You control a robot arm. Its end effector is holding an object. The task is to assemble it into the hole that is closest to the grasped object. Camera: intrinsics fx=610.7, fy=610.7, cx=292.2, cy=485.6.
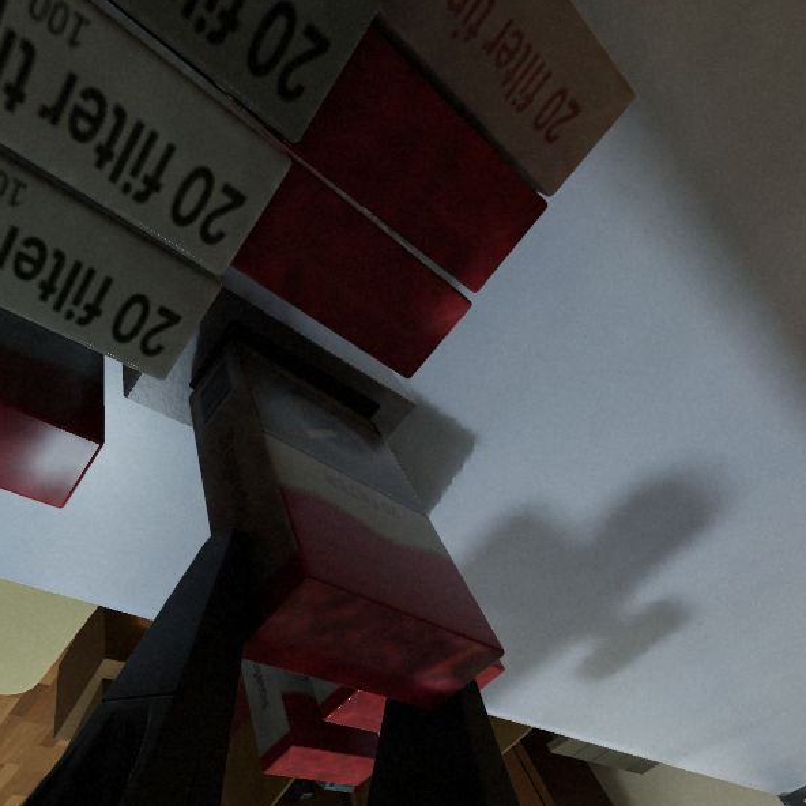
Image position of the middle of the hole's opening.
(290, 396)
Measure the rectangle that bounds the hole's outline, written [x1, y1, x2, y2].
[187, 318, 381, 459]
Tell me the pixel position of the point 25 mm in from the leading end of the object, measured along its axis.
(305, 461)
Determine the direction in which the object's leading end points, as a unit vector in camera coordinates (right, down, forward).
[-0.21, -0.63, 0.75]
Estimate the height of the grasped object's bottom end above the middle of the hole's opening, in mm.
2.8
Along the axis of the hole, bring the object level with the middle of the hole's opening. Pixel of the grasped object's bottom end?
(284, 406)
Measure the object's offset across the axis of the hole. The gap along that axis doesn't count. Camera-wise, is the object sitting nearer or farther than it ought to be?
farther
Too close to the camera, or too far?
Too far.
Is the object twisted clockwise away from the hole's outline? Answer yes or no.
Yes
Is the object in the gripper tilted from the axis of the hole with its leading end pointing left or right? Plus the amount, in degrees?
1° right
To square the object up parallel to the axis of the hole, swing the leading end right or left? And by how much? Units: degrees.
1° left
